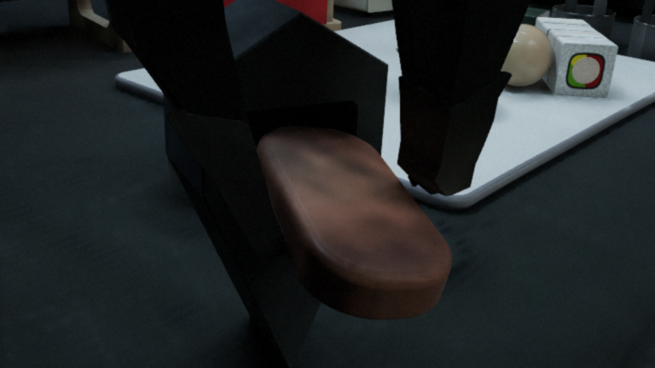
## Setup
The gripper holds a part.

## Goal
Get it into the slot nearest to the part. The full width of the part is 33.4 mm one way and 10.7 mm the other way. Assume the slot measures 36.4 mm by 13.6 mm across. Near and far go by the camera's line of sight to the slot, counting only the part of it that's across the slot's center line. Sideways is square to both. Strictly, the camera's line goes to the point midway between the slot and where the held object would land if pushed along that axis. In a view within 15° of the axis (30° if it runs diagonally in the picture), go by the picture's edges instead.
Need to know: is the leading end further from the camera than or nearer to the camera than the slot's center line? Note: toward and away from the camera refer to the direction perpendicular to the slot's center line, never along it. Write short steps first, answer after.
Leading end at (302, 141), slot at (298, 129)
Gap along the axis ≈ 1.6 mm
Pushed straight in, it lands at (299, 139)
Its miss has a component of 6.1 px further from the camera
Scale that way ≈ 3.12 px/mm
Offset = 6.1 / 3.12 = 2.0 mm
Answer: Further
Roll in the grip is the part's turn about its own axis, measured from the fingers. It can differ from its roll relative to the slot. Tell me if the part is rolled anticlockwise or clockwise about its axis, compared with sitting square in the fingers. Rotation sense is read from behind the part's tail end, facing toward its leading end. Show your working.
Across its leading end, its midline runs from (273, 139) to (330, 142)
Square in the fingers, that would run from (272, 147) to (331, 134)
So it's rolled about 16° clockwise
Answer: Clockwise
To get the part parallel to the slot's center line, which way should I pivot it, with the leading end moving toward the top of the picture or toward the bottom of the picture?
Down
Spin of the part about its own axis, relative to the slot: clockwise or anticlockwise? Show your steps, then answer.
Across its leading end, its midline runs from (273, 139) to (330, 142)
Matched to the slot, that would run from (272, 143) to (331, 139)
So it's rolled about 7° clockwise
Answer: Clockwise
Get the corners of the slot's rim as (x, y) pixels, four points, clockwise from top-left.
(235, 113), (358, 99), (355, 145), (235, 162)
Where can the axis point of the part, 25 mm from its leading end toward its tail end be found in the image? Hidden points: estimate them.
(332, 189)
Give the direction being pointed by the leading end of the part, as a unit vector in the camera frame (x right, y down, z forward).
[-0.32, -0.52, 0.79]
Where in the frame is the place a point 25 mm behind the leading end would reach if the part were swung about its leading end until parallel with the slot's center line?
(346, 174)
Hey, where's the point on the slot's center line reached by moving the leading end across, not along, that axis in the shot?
(301, 131)
